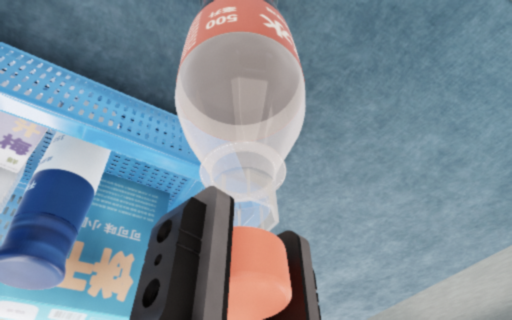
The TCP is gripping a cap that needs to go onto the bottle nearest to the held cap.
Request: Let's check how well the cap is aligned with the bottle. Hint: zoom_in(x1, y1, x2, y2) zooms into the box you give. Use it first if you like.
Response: zoom_in(140, 120, 340, 320)
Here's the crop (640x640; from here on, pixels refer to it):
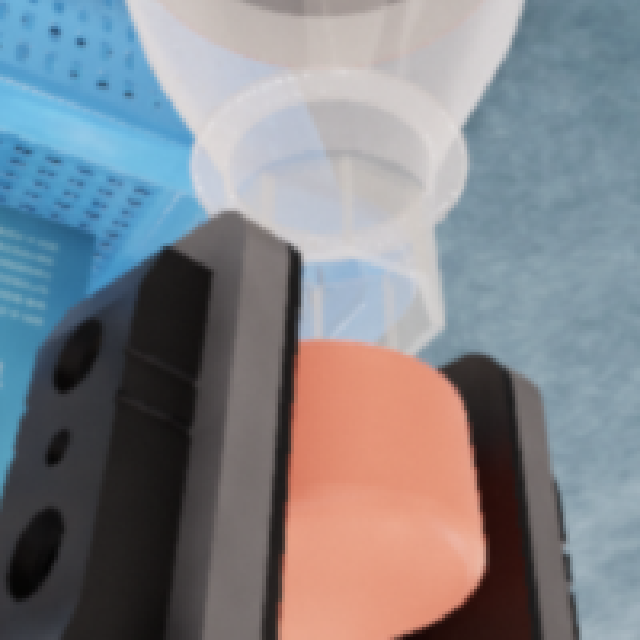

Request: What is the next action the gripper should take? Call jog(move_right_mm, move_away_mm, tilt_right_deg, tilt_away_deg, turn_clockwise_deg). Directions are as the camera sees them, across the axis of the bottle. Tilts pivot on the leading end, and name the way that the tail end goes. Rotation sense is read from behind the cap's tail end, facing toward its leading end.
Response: jog(2.1, -0.1, -1, 1, 0)

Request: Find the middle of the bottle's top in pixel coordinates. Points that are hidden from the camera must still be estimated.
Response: (333,320)

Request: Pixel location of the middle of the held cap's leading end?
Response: (315,420)

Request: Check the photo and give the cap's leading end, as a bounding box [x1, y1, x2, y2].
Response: [164, 330, 462, 494]

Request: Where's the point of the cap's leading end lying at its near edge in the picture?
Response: (312,331)

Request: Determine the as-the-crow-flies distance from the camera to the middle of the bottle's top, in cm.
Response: 11.9 cm

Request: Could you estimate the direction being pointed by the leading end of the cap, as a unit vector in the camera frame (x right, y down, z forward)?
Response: [-0.07, -0.69, 0.72]

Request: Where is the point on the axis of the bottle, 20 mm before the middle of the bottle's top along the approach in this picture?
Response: (339,499)

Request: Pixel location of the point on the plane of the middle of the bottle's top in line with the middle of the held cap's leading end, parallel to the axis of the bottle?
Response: (313,321)

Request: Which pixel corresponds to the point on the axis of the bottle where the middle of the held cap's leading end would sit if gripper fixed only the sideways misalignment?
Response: (336,419)

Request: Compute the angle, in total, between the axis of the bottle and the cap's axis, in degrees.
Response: 2
